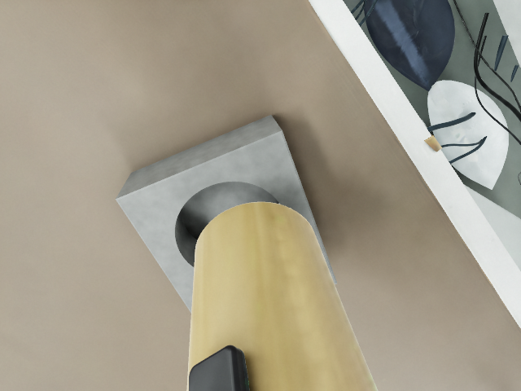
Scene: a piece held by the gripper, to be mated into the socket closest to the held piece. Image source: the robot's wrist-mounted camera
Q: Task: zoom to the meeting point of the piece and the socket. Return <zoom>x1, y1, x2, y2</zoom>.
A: <zoom>100, 71, 420, 391</zoom>
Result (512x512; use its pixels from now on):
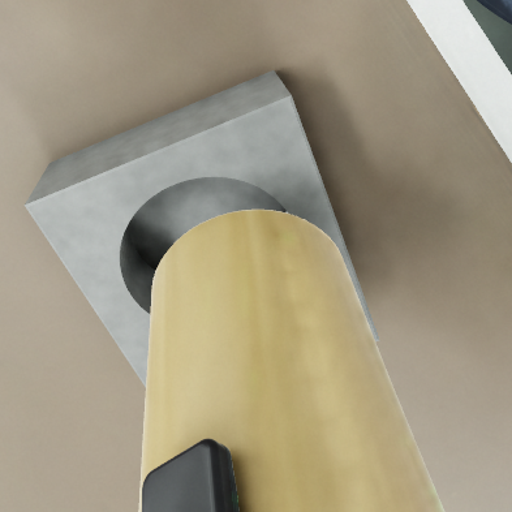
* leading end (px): [250, 286]
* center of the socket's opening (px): [212, 260]
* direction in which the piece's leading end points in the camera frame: [-0.12, -0.53, 0.84]
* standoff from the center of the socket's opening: 27.7 mm
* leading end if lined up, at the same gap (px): [215, 294]
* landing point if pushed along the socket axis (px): [243, 252]
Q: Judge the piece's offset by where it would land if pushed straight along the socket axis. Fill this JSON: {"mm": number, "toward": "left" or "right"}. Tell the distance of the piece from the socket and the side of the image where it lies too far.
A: {"mm": 15.1, "toward": "right"}
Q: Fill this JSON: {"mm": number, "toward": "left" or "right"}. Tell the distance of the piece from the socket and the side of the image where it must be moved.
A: {"mm": 15.1, "toward": "left"}
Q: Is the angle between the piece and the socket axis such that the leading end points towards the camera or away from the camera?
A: towards
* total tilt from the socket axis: 7°
